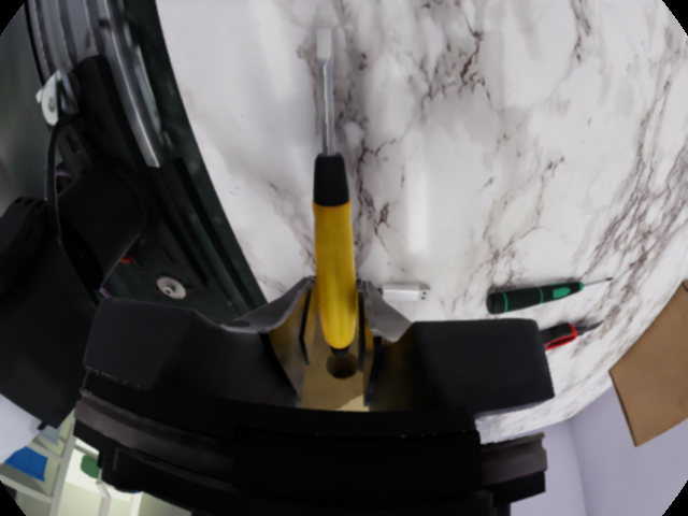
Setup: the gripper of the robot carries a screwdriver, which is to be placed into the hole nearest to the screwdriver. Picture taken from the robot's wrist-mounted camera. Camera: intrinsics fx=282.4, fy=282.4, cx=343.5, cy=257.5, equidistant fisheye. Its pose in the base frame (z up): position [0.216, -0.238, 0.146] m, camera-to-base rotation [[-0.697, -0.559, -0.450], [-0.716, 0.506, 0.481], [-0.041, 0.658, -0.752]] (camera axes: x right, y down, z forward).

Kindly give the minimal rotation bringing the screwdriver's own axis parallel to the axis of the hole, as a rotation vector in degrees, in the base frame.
[-4, -5, 1]
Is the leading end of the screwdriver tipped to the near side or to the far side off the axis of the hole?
near side
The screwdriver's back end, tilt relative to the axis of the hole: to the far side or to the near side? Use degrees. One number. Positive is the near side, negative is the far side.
-6
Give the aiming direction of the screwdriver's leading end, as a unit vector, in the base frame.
[-0.73, 0.67, 0.11]
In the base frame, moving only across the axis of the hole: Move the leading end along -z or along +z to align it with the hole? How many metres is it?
+z, 0.0002 m
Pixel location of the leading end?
(340, 352)
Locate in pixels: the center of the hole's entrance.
(342, 364)
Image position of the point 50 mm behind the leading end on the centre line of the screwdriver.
(336, 295)
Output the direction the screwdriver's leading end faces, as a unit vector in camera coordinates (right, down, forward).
[0.03, 0.82, 0.57]
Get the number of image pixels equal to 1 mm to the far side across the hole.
1.3
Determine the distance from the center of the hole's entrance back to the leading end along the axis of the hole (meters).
0.0170 m
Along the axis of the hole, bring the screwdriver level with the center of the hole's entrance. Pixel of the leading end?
(341, 364)
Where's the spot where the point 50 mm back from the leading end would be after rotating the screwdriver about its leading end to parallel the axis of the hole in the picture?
(333, 302)
